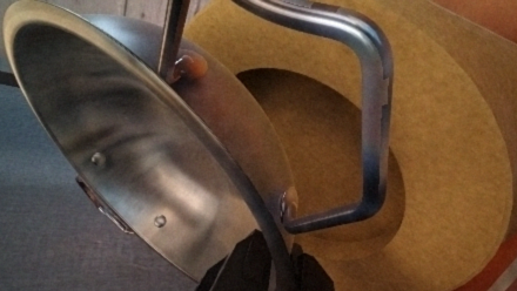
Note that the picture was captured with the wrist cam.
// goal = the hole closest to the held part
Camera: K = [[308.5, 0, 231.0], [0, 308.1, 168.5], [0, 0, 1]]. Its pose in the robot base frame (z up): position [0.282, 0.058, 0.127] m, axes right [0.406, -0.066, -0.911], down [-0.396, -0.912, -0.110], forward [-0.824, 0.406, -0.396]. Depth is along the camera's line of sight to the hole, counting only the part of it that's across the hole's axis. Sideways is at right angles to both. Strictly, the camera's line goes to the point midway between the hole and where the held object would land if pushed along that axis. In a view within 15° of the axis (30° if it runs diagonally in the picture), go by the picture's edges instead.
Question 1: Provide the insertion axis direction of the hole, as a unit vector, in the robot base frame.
[0.00, 0.68, -0.73]
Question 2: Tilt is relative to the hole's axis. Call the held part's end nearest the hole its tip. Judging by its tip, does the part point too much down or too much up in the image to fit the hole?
up
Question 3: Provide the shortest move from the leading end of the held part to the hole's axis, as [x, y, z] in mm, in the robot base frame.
[-5.5, -21.5, -20.0]
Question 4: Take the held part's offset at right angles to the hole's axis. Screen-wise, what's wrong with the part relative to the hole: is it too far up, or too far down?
It's too far up on the screen.
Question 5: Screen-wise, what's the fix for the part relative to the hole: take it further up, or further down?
Take it further down on the screen.
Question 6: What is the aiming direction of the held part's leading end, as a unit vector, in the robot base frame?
[0.08, 0.73, -0.68]
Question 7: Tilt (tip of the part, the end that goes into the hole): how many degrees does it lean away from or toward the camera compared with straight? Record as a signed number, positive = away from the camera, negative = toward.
-4.2°
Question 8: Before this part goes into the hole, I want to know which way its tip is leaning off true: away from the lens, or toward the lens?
Toward the lens
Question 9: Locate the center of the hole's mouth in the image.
x=284, y=176
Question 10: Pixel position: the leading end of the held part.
x=206, y=131
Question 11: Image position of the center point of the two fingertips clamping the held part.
x=264, y=252
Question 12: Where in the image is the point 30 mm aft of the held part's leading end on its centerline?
x=137, y=191
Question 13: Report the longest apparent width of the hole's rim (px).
232 px
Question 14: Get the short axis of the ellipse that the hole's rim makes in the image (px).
156 px
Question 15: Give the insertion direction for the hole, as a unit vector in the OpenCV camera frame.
[0.62, -0.54, 0.57]
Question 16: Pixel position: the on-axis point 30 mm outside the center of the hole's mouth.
x=234, y=229
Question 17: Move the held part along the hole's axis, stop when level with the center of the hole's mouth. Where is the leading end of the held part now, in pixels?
x=237, y=110
